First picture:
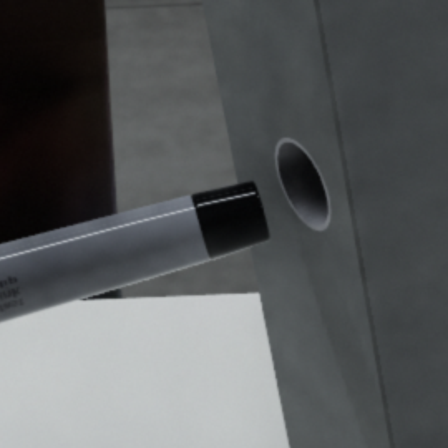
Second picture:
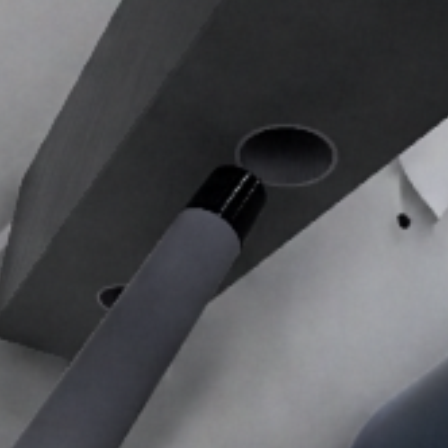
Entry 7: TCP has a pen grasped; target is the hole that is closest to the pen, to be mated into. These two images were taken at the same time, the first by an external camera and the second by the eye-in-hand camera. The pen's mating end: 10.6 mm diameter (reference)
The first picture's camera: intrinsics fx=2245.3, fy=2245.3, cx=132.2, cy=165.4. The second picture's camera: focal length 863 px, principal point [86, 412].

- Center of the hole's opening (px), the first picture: [302, 184]
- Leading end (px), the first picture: [264, 209]
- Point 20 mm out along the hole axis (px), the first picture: [180, 238]
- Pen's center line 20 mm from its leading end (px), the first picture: [128, 247]
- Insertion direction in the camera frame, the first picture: [0.86, -0.37, 0.35]
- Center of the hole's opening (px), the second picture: [285, 157]
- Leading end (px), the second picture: [240, 187]
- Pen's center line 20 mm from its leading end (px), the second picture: [170, 291]
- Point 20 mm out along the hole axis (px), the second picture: [270, 284]
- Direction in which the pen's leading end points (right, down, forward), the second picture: [0.52, -0.78, 0.35]
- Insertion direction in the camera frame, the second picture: [0.17, -0.93, 0.32]
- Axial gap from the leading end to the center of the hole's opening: 4 mm
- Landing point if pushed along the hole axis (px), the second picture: [243, 160]
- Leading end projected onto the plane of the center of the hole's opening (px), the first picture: [290, 198]
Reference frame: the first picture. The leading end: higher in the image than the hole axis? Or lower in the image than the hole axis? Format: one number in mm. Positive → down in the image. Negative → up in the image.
1
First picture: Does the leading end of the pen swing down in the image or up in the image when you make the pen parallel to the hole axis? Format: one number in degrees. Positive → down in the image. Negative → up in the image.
-8
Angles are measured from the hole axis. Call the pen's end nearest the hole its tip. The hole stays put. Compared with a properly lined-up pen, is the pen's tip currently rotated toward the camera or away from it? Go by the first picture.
The tip is rotated 20° toward the camera.
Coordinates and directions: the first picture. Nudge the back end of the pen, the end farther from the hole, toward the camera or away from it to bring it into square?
Toward the camera
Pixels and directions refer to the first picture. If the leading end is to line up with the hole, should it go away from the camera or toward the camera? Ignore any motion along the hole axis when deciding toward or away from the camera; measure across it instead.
Toward
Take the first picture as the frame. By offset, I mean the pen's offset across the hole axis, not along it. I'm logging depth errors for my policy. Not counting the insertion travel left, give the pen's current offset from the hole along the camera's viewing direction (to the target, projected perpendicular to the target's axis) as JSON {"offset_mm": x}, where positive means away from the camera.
{"offset_mm": 6}
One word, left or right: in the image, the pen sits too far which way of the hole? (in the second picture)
left
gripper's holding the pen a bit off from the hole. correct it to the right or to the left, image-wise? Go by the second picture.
to the right
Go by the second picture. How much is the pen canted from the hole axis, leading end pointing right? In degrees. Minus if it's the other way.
21
